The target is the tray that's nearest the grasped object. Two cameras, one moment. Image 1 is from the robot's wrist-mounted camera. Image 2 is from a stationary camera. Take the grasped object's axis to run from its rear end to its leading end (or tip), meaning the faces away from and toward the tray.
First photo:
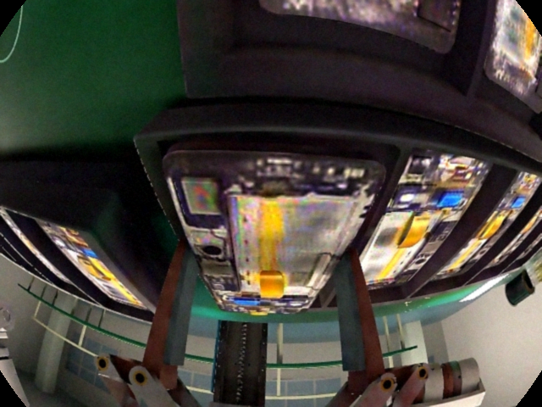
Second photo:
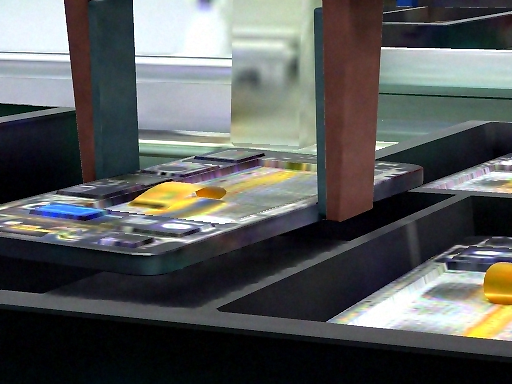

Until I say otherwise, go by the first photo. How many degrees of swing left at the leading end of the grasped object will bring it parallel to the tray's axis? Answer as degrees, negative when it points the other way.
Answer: -2
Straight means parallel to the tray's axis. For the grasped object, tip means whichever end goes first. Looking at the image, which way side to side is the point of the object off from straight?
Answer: Left
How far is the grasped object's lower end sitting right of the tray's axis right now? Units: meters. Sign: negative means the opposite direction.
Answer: -0.0058
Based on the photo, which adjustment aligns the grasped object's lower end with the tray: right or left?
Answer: Right
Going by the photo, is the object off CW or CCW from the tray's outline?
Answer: It's off 3° CW.
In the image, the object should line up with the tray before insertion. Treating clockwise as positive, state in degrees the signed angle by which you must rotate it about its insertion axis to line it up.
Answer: -3°
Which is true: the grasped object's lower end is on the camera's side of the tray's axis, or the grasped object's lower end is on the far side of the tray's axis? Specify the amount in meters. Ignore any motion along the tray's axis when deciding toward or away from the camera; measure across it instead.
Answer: Camera's side, 0.0073 m
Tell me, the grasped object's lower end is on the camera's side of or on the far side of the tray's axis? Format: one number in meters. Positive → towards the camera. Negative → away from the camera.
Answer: 0.0073
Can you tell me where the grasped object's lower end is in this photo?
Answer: x=266, y=267
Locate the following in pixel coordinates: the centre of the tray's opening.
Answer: x=276, y=266
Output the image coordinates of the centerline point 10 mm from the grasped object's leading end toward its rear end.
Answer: x=266, y=283
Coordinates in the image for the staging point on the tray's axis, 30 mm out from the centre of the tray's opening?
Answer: x=275, y=313
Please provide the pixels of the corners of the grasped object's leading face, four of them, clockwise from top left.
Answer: x=163, y=142, x=386, y=154, x=305, y=307, x=220, y=305
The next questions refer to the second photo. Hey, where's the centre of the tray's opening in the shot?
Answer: x=204, y=232
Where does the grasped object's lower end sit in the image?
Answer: x=198, y=211
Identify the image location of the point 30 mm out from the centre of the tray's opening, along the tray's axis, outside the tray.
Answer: x=201, y=129
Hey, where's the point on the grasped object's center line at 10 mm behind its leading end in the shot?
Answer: x=198, y=178
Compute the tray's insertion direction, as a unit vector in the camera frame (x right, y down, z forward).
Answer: [0.02, 0.99, 0.17]
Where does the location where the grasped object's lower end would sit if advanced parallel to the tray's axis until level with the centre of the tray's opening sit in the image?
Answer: x=199, y=226
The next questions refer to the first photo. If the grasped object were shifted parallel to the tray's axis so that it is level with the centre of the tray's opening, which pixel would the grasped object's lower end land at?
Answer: x=267, y=260
